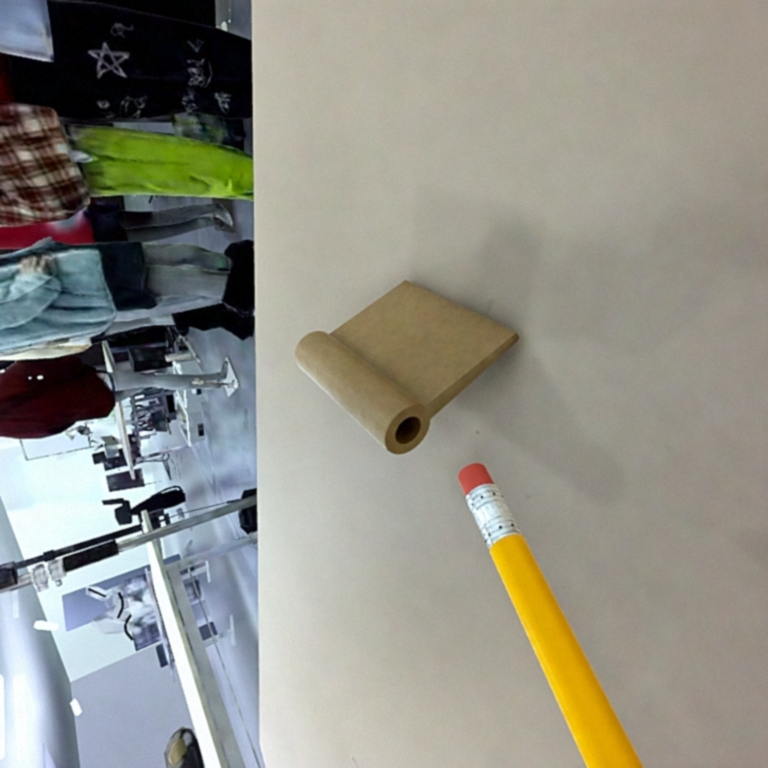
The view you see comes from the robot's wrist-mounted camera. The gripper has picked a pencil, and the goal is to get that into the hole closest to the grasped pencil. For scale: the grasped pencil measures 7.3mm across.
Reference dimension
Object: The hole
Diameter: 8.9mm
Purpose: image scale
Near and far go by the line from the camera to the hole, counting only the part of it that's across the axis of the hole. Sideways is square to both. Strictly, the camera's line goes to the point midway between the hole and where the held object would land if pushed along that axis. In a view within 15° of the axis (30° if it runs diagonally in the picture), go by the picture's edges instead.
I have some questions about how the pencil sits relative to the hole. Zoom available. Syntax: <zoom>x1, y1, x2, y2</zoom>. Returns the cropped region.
<zoom>290, 340, 600, 650</zoom>
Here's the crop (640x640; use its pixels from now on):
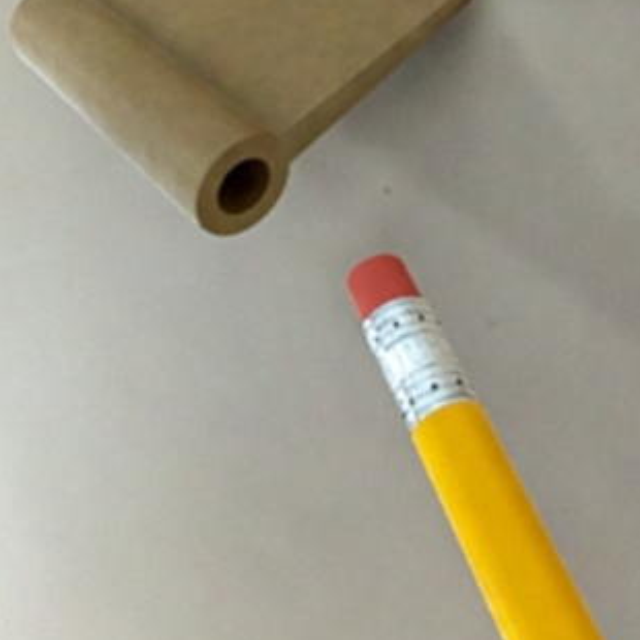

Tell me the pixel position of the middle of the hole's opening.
(244, 186)

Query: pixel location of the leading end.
(373, 271)

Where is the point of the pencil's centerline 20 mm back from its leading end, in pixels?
(454, 437)

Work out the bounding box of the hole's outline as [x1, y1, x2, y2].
[217, 157, 270, 215]

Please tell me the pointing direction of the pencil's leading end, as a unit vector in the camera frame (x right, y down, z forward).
[-0.25, -0.65, 0.72]

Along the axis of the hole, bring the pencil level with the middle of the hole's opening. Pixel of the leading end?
(221, 146)

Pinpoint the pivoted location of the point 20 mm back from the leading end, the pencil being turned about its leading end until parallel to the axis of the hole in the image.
(518, 390)

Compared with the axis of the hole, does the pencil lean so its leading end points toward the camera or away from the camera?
Away

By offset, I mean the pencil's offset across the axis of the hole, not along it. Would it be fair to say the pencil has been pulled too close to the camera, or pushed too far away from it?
pulled

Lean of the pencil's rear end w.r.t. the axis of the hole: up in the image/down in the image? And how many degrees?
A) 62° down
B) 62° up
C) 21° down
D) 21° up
C

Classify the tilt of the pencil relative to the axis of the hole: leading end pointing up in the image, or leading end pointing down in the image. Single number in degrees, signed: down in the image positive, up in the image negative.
-21
